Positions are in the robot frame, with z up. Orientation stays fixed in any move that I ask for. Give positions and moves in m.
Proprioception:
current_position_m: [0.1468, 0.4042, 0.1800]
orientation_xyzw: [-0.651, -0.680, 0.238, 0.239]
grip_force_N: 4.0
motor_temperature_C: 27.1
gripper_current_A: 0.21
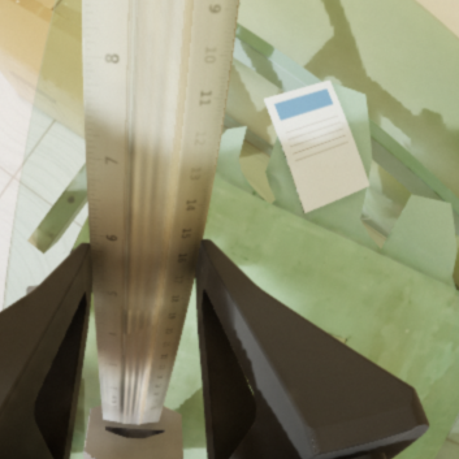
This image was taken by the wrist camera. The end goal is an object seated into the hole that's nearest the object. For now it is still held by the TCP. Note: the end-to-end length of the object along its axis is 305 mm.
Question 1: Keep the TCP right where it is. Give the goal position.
[0.1468, 0.4042, 0.1800]
